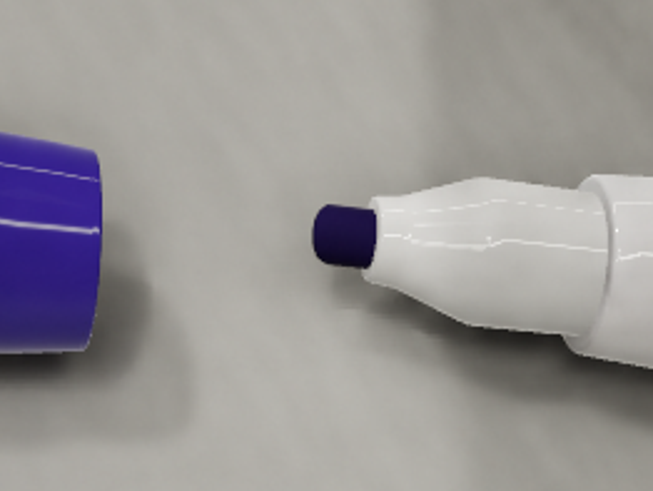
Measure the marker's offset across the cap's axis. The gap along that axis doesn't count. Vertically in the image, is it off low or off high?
High
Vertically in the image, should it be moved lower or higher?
Lower
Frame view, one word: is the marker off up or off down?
up
